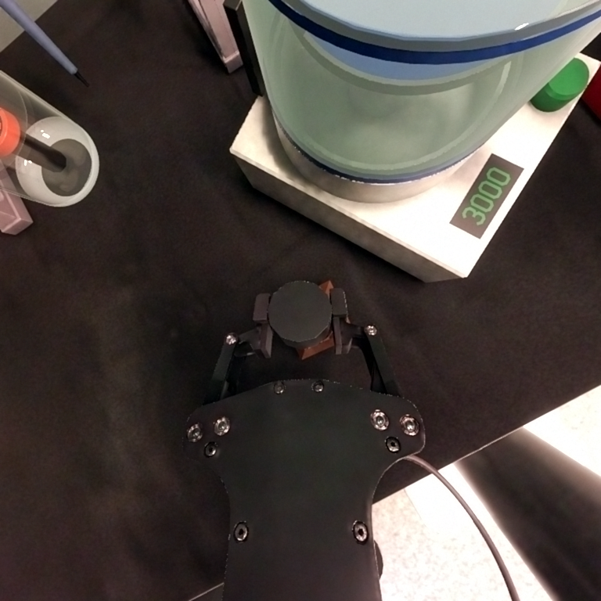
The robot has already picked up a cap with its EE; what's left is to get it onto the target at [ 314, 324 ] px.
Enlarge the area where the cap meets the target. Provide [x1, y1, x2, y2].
[270, 270, 370, 370]
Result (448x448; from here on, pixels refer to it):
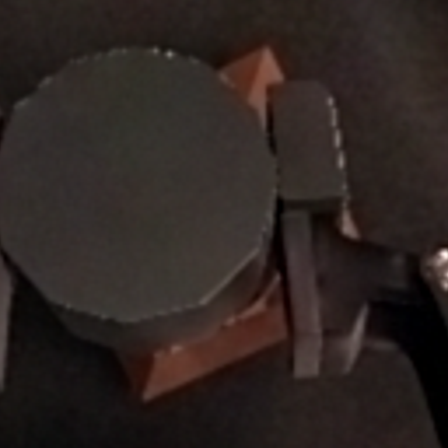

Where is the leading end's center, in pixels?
(146, 229)

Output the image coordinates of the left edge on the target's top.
(112, 242)

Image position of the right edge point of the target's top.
(283, 244)

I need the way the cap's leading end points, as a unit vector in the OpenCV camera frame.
[0.09, 0.37, 0.92]

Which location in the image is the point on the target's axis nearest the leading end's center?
(195, 250)

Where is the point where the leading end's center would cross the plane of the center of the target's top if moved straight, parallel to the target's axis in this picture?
(150, 224)

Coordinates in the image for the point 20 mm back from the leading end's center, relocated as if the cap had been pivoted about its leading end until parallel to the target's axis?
(130, 247)

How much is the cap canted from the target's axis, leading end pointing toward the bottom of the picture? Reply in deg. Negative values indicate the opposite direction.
23

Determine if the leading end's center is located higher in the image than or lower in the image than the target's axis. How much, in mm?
Higher, 2.8 mm

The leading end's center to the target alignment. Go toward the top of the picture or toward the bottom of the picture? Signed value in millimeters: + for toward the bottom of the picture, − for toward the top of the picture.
2.8

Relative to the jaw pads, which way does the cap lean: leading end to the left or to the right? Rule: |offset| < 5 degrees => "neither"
neither

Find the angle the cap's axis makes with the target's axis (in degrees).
23 degrees
